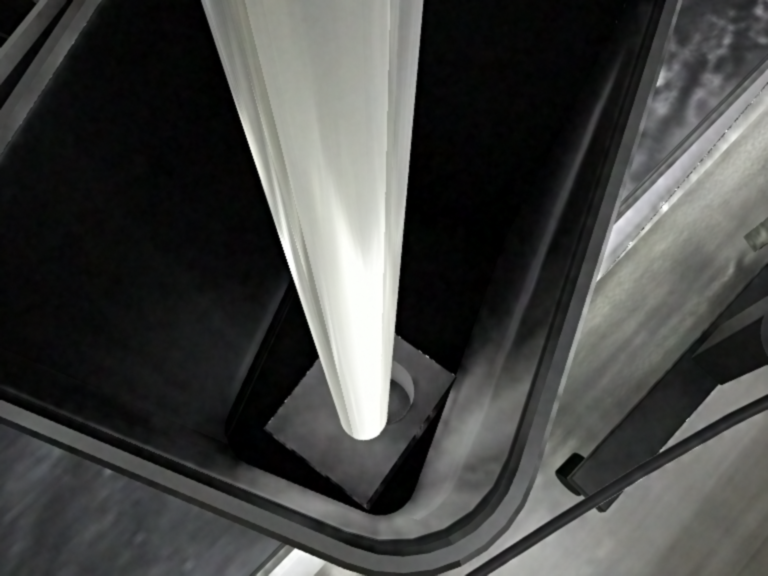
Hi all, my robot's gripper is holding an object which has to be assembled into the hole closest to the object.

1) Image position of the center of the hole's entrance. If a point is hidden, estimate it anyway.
(381,391)
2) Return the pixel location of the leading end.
(363,415)
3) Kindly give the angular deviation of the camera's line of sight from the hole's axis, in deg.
11°
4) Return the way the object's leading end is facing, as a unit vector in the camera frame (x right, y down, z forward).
[-0.01, 0.34, 0.94]
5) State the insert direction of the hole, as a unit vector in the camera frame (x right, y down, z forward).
[0.01, 0.33, 0.94]
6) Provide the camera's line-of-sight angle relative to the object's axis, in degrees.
9°
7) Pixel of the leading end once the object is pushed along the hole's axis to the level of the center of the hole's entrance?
(363,415)
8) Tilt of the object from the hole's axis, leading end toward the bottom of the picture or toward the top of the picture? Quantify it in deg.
0°
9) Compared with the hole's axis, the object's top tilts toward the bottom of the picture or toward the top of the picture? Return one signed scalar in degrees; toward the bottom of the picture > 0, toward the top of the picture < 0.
0
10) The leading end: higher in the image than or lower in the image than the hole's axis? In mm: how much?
lower, 5.3 mm
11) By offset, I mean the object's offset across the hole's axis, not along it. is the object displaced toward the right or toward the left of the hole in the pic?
toward the left
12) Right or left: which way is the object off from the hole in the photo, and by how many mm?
Left, 3.8 mm
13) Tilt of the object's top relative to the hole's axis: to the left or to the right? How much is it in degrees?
right, 1°
